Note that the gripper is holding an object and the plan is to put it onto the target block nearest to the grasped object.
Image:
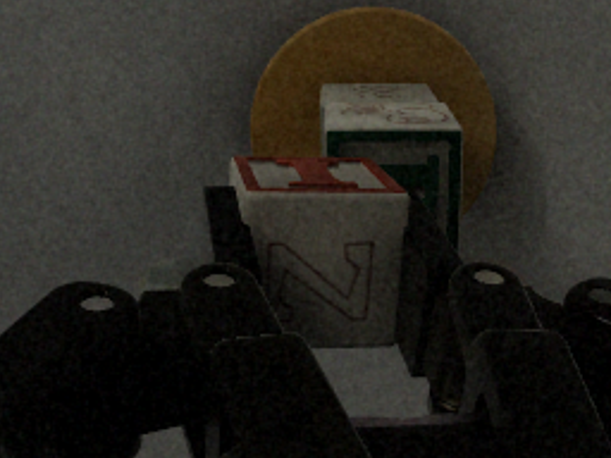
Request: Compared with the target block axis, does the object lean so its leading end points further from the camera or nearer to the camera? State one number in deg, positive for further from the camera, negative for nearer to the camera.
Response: +1
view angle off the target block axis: 17°

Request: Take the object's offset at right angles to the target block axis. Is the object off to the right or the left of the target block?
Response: It's off to the left.

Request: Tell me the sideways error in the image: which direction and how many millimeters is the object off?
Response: Left, 20.8 mm
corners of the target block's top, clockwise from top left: (323, 127), (464, 127), (459, 261), (324, 261)
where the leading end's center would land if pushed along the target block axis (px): (299, 217)

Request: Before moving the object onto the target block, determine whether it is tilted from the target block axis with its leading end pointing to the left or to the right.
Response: left

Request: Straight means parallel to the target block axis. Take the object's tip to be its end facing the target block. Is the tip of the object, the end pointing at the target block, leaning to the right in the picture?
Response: No

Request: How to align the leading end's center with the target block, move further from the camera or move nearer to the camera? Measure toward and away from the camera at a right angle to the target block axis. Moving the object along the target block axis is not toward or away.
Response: nearer
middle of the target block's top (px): (394, 196)

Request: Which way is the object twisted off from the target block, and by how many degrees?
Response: Clockwise, 4°

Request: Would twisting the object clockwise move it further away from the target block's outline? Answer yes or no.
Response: Yes
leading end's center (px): (298, 225)
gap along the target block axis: 5.4 mm
